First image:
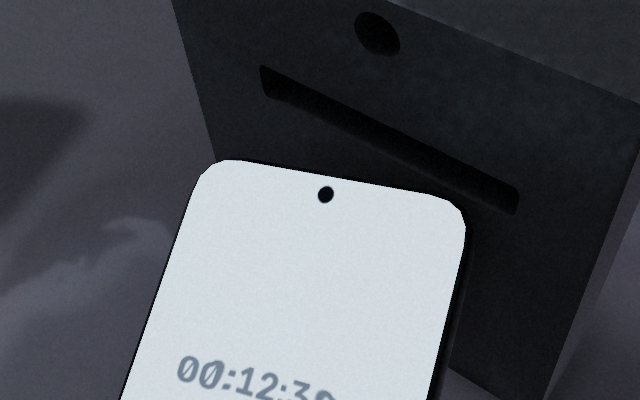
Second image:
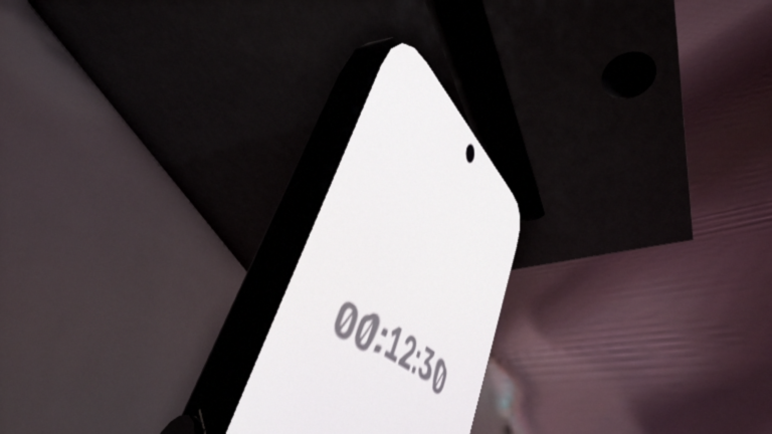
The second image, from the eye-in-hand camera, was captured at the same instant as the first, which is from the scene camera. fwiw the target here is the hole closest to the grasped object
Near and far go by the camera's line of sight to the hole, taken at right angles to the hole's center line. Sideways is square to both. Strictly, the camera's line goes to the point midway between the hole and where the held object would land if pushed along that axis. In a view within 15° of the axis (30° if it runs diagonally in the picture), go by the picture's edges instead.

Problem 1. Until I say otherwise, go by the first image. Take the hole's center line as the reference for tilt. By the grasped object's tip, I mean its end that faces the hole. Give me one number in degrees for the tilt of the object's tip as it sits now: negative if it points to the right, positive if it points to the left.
+24°

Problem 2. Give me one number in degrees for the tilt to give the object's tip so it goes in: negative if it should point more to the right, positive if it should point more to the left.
-24°

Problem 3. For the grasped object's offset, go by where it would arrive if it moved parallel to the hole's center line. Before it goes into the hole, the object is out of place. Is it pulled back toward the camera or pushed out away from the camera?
Pushed out

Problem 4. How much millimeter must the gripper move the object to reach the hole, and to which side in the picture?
0.8 mm to the right

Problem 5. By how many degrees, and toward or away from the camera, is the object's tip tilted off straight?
10 degrees, toward the camera.

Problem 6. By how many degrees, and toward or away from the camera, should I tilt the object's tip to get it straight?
10 degrees, away from the camera.
